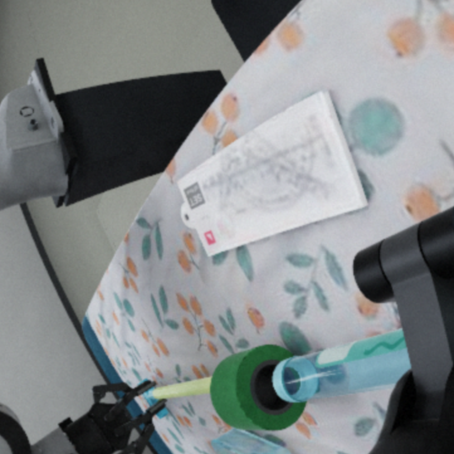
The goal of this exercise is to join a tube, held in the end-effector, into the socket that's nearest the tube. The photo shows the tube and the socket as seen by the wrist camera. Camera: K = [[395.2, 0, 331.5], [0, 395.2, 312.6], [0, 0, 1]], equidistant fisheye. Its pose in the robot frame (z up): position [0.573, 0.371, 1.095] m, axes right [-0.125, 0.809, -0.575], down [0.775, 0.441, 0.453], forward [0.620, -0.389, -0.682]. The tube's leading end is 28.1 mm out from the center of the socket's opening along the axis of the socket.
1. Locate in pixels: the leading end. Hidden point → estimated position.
[289, 381]
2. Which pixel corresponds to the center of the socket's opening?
[274, 387]
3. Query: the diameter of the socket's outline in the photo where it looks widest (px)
46 px
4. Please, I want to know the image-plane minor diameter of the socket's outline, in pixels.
38 px
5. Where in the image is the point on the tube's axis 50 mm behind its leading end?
[336, 372]
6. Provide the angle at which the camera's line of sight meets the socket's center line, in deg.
34°
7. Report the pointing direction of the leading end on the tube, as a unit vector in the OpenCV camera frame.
[-0.66, 0.24, 0.72]
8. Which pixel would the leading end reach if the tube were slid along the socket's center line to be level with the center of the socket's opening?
[268, 384]
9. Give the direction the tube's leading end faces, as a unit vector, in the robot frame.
[0.71, -0.70, 0.00]
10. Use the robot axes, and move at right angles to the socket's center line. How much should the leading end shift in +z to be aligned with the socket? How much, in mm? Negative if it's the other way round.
-3.3
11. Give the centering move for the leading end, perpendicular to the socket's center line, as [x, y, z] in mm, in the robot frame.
[3.5, 3.4, -3.3]
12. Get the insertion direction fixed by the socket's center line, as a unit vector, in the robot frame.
[0.70, -0.71, 0.00]
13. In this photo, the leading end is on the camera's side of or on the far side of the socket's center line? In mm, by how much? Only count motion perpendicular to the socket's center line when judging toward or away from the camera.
Camera's side, 5.2 mm
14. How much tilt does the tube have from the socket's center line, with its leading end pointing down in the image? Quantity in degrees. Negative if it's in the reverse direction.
1
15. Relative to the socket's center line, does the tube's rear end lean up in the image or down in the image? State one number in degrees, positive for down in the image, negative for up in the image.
-1
